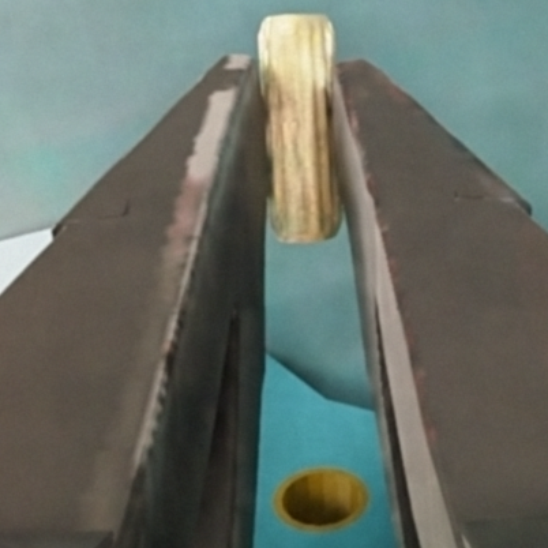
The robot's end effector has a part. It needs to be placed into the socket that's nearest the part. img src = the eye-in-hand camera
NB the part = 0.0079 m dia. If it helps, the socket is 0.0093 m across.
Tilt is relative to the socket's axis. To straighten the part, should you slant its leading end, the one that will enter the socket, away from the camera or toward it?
away

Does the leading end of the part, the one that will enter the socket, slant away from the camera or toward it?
toward
